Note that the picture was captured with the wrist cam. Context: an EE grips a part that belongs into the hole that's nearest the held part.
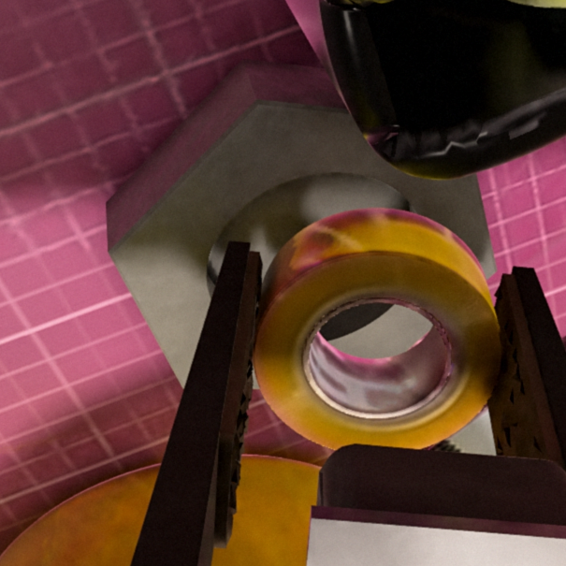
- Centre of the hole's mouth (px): (317, 264)
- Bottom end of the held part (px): (374, 307)
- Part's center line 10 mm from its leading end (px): (376, 339)
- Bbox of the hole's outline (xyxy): [206, 172, 423, 345]
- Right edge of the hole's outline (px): (421, 224)
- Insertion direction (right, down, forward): [-0.23, -0.50, 0.83]
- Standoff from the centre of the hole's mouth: 18 mm
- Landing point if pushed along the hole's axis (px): (350, 247)
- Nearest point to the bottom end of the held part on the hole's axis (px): (338, 325)

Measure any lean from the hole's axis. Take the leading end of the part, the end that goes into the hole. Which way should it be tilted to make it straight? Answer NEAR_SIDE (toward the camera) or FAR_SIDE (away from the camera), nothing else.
NEAR_SIDE

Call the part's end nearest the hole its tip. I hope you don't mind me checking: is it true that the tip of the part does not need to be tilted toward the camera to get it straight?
No

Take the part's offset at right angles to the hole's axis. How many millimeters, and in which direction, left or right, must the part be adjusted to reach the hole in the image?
8 mm, left

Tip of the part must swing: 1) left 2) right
1

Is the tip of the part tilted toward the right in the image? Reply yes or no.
yes

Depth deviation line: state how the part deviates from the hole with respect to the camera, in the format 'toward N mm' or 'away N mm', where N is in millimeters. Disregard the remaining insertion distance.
toward 1 mm

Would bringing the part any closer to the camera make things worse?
Yes
